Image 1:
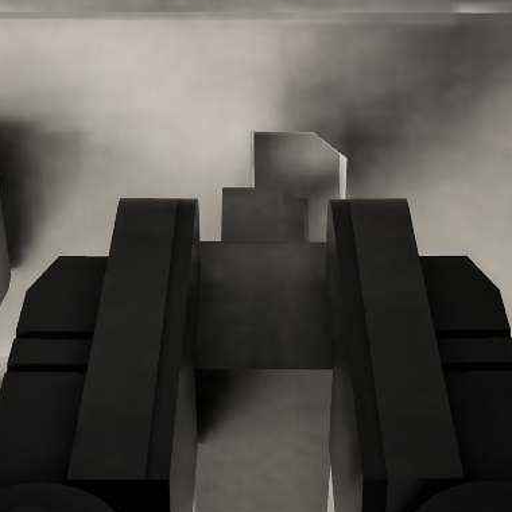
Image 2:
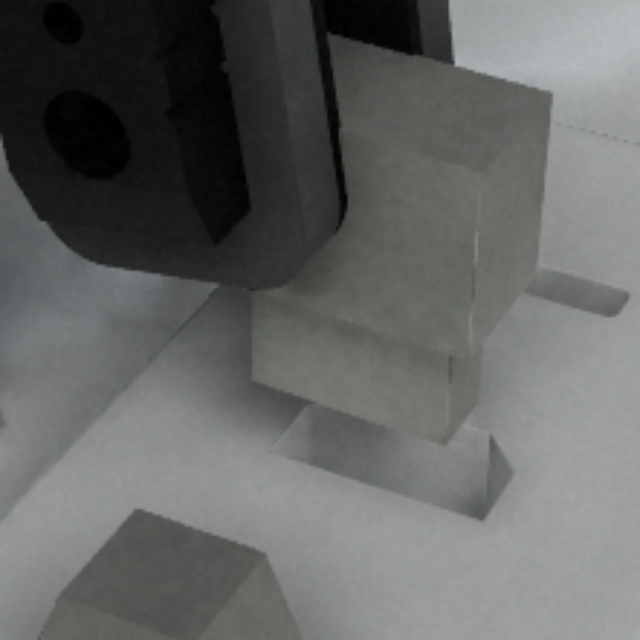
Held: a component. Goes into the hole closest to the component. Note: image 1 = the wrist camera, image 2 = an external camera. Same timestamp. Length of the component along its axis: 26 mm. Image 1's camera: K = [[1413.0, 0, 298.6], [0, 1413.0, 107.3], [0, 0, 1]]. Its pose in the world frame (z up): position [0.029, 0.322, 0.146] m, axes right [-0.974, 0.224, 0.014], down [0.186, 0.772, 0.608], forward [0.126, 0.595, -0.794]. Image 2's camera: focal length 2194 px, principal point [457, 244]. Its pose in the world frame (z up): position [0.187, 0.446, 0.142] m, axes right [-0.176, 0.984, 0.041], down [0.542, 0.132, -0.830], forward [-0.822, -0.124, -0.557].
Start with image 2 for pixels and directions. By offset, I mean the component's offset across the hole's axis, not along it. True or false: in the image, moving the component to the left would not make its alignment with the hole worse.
False

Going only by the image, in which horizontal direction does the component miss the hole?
Leftward

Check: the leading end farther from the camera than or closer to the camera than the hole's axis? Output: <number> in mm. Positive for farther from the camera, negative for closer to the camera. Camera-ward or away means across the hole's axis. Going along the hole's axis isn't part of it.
-3.1

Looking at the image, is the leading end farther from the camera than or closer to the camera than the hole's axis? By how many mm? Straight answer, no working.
Closer, 3.1 mm

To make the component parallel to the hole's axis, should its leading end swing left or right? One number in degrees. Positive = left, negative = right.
-1
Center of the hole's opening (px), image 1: [298, 199]
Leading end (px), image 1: [262, 247]
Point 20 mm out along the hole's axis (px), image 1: [301, 333]
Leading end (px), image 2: [371, 384]
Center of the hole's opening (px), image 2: [401, 448]
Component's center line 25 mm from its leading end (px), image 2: [383, 102]
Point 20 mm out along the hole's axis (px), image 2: [408, 241]
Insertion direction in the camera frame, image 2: [-0.04, 0.83, 0.56]
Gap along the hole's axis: 8.8 mm
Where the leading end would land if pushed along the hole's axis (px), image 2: [368, 472]
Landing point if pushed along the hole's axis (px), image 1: [262, 192]

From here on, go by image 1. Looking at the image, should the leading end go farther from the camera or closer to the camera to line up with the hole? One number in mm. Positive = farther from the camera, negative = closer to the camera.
1.1

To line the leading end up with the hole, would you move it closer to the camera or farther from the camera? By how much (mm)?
Farther, 1.1 mm
